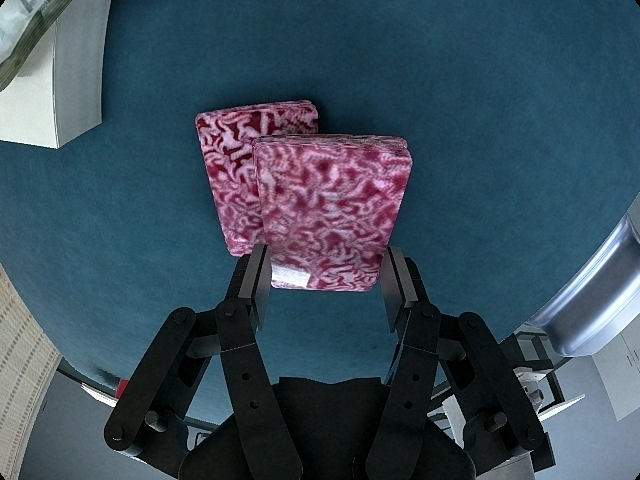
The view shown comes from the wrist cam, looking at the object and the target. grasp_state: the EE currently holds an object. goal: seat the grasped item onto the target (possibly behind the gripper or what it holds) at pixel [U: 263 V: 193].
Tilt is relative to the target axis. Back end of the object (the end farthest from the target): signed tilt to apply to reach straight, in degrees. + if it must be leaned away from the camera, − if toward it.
-7°

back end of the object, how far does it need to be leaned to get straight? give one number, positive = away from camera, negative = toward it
-7°

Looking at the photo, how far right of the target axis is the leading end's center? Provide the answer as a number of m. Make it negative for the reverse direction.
+0.0333

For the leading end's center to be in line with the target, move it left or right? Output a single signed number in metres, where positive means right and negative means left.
-0.0333

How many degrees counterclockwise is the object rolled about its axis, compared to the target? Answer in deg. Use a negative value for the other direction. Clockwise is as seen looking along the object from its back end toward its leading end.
-1

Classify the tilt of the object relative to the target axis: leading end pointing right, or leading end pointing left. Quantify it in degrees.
Left, 1°

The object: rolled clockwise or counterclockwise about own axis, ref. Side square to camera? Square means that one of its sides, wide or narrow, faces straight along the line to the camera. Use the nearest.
Clockwise

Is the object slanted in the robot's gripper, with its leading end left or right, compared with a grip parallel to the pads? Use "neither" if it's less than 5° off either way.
neither
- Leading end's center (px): (328, 224)
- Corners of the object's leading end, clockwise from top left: (250, 136), (408, 137), (377, 280), (277, 280)
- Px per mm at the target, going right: 1.9
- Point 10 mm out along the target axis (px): (260, 203)
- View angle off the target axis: 31°
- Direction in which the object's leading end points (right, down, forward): [0.01, -0.72, 0.69]
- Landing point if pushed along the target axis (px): (327, 202)
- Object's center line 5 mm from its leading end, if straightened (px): (328, 230)
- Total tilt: 7°
